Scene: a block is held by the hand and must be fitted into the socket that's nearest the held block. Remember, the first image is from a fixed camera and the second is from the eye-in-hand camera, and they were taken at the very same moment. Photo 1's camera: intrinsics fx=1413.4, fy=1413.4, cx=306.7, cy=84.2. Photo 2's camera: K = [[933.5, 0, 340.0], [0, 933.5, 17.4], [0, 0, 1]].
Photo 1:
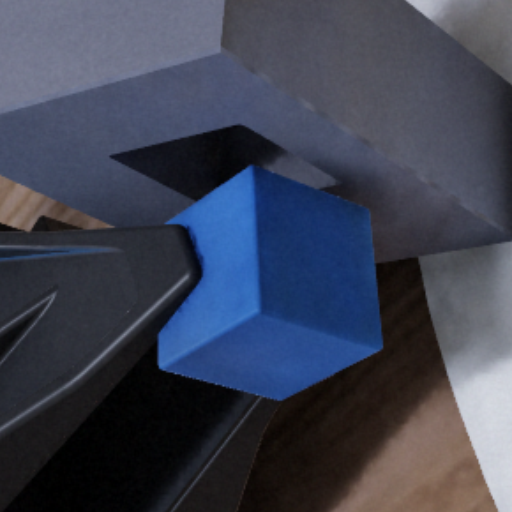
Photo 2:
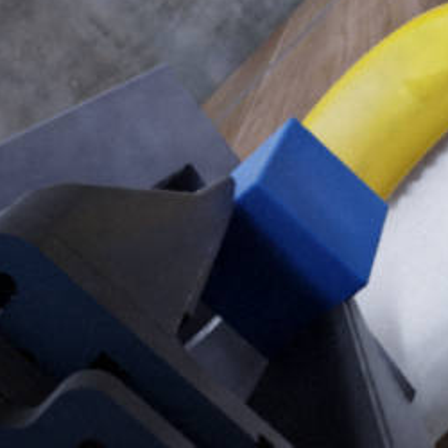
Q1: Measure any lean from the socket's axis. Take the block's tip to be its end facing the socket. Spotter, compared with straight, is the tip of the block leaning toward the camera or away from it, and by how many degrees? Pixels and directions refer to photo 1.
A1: Away from the camera, 9.4°
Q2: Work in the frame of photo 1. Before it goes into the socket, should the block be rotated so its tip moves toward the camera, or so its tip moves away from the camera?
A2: It should be rotated so its tip moves toward the camera.
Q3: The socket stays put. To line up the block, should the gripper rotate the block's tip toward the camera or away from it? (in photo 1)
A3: Rotate the tip 9.4° toward the camera.
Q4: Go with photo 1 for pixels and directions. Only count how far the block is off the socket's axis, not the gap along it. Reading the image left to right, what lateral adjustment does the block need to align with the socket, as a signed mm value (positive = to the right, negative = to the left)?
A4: -6.8 mm
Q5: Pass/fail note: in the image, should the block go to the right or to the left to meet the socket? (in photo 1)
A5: To the left
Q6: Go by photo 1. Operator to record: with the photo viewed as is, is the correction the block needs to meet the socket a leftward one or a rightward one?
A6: Leftward
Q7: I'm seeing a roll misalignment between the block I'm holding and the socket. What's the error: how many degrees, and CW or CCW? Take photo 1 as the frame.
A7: 13.9° CCW
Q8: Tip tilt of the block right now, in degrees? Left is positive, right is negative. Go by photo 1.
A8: +6.2°
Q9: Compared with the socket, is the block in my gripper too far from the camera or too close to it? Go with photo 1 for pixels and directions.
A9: It's too far from the camera.
